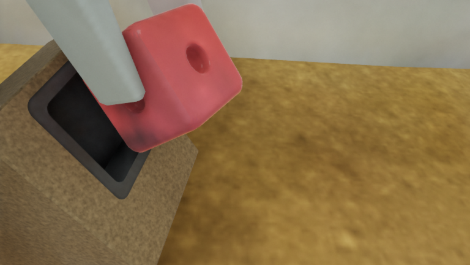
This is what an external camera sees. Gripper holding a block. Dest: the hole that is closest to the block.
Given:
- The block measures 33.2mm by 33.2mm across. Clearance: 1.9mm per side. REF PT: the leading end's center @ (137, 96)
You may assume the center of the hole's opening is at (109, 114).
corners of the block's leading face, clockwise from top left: (73, 72), (141, 43), (186, 115), (132, 157)
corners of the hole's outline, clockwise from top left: (99, 47), (156, 119), (120, 186), (42, 108)
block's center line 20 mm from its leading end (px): (171, 74)
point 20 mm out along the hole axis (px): (152, 100)
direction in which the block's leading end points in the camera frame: [-0.73, 0.28, 0.62]
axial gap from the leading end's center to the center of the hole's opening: 11.7 mm
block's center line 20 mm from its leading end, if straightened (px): (182, 79)
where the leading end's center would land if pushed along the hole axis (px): (113, 104)
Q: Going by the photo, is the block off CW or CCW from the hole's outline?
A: It's off 18° CW.
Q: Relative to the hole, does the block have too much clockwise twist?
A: Yes.
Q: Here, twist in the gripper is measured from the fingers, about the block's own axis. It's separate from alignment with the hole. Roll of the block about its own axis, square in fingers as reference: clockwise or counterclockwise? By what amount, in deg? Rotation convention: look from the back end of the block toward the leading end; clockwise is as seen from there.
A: 2° clockwise
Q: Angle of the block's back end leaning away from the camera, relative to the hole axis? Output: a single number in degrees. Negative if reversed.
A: -11
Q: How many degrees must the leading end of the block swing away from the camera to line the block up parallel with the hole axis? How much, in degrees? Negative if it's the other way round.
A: -11
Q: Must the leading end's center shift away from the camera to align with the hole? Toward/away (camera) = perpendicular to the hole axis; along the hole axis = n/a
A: no
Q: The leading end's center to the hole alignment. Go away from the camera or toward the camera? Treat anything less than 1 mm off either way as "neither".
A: toward
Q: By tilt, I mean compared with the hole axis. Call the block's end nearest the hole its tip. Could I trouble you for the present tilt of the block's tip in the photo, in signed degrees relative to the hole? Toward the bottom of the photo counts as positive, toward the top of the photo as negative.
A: +7°
